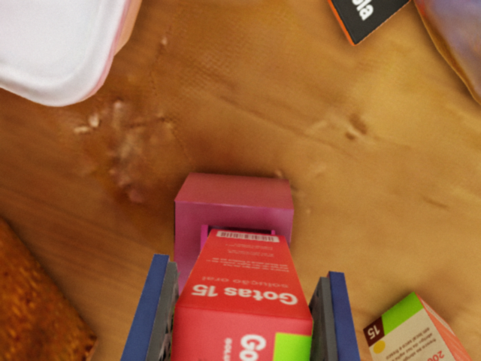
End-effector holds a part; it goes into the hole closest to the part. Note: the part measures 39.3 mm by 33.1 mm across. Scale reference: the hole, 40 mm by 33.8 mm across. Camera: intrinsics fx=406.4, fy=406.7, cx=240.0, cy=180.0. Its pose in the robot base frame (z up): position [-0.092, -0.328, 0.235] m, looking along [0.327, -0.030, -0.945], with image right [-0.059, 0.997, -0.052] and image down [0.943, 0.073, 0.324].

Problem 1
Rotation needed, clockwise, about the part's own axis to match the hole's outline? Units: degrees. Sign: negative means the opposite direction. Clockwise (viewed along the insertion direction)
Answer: -1
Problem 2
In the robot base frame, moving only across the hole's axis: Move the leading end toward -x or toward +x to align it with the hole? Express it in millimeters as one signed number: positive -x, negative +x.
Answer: 0
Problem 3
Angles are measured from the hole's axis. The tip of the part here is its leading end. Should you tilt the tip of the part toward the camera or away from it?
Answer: toward
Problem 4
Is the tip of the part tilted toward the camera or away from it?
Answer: away
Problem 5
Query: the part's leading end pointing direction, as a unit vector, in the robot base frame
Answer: [0.24, -0.01, -0.97]
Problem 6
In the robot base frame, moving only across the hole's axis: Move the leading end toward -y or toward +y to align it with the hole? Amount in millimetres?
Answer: 4 mm -y
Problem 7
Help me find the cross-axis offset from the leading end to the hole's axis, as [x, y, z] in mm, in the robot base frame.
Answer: [0.4, -4.3, 0.0]
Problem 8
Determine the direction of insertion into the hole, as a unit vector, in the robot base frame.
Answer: [0.00, 0.00, -1.00]
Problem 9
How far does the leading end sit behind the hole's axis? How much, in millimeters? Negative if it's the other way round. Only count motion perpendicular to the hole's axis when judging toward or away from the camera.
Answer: -1
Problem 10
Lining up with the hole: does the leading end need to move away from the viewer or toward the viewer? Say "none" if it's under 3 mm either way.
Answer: none
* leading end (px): [244, 274]
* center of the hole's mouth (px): [235, 265]
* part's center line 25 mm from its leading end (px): [242, 295]
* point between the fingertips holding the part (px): [244, 294]
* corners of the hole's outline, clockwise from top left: [201, 224], [275, 230], [268, 304], [199, 299]
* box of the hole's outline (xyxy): [199, 224, 275, 304]
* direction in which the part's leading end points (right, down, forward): [0.03, -0.09, 1.00]
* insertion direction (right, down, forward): [0.05, -0.32, 0.94]
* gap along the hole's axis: 7 mm
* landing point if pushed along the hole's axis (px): [244, 265]
